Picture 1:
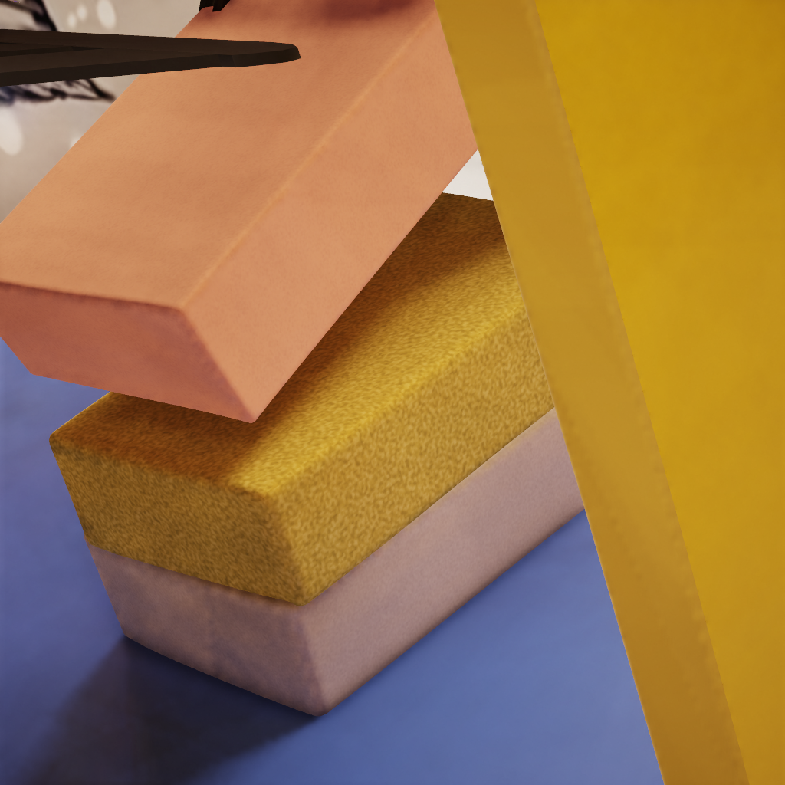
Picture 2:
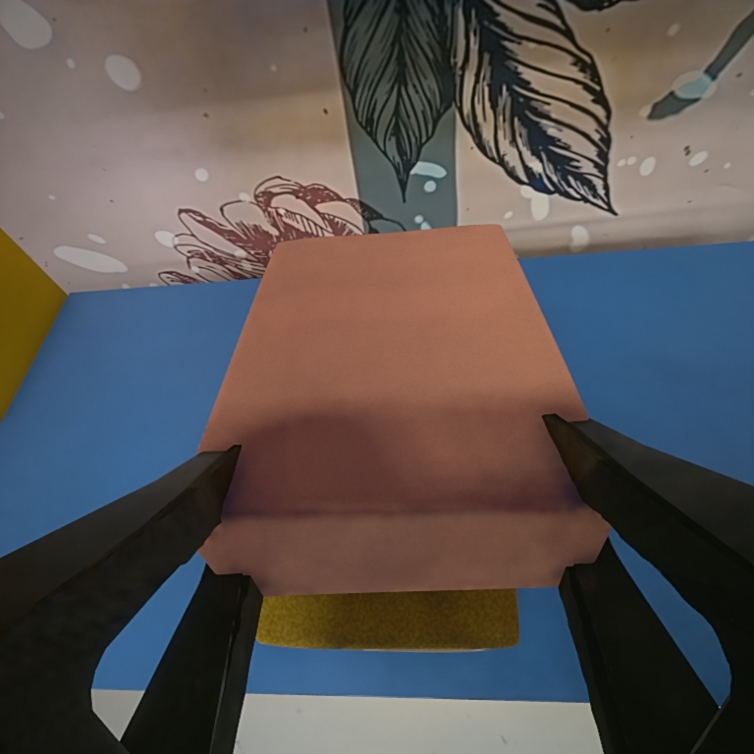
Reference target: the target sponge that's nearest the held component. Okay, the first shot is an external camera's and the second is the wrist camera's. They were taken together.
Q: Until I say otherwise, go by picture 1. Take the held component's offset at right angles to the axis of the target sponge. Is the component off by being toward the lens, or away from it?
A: Away from the lens, 4.3 mm.
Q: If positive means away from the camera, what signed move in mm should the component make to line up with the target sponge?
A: -4.3 mm
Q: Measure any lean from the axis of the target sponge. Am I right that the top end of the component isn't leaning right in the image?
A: Yes
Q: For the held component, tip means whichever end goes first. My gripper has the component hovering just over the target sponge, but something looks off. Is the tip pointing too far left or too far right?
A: Too far right.
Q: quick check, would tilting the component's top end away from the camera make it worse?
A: no
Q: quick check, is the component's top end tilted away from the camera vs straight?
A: no
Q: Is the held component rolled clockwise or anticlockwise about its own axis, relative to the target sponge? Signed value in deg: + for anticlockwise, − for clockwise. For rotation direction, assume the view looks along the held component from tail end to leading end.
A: 0
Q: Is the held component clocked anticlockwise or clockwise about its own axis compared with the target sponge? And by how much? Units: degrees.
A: 0 degrees
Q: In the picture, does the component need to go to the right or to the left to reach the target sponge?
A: It needs to go to the right.
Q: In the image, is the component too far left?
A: Yes
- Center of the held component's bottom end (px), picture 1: (284, 228)
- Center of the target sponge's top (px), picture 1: (337, 320)
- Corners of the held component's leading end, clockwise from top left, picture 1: (310, 66), (547, 71), (255, 425), (26, 382)
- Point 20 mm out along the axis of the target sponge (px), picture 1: (308, 231)
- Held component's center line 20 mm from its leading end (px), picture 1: (236, 152)
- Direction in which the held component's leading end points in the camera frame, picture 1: [0.44, 0.71, 0.56]
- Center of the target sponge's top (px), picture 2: (384, 443)
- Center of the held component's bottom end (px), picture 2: (398, 409)
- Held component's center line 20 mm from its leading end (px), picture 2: (392, 353)
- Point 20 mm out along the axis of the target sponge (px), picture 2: (377, 414)
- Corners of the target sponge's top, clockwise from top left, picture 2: (295, 317), (470, 301), (528, 647), (258, 653)
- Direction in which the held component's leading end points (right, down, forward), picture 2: [0.11, 0.73, 0.67]
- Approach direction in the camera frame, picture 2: [0.11, 0.54, 0.84]
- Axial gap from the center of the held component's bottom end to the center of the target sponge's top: 20.6 mm
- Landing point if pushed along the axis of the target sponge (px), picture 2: (403, 440)
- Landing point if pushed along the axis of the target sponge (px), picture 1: (314, 318)
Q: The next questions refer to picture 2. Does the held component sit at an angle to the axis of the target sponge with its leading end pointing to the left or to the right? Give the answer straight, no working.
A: Left
